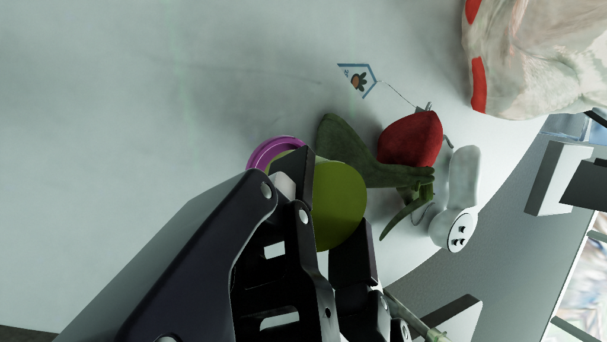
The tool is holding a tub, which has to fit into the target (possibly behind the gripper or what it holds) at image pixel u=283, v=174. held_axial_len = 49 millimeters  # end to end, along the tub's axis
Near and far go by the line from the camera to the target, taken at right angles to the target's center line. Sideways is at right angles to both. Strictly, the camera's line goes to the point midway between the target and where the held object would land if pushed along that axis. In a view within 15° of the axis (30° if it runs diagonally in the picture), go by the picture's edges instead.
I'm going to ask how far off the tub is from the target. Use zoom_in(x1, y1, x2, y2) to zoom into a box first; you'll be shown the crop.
zoom_in(190, 80, 380, 270)
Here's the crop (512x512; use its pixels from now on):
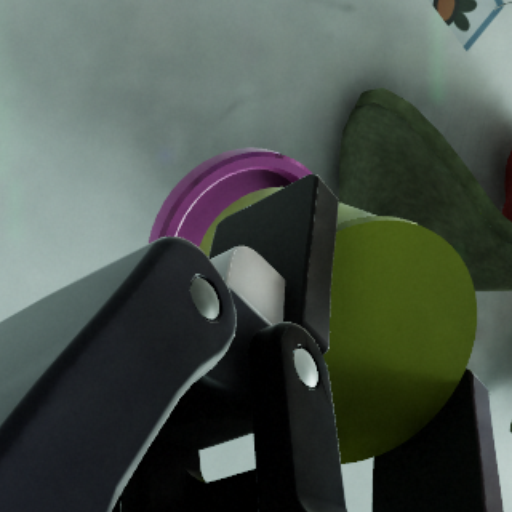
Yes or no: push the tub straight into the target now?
No. Tilt the tub's tail end 4.2 degrees up in the image and 8.1 degrees farther from the camera, pivoting on its leading end. Shift the tub 3.0 mm farther from the camera. Then guide it straight in.
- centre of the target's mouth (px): (251, 253)
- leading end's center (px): (269, 264)
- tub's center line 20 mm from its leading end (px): (305, 294)
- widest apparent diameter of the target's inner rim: 175 px
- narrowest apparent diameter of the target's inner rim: 140 px
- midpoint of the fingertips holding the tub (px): (356, 300)
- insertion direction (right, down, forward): [-0.55, -0.30, 0.78]
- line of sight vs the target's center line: 36.0 degrees
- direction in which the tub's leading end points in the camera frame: [-0.41, -0.30, 0.86]
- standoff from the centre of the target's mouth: 12.3 mm
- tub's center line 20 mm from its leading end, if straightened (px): (318, 294)
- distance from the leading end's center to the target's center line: 3.1 mm
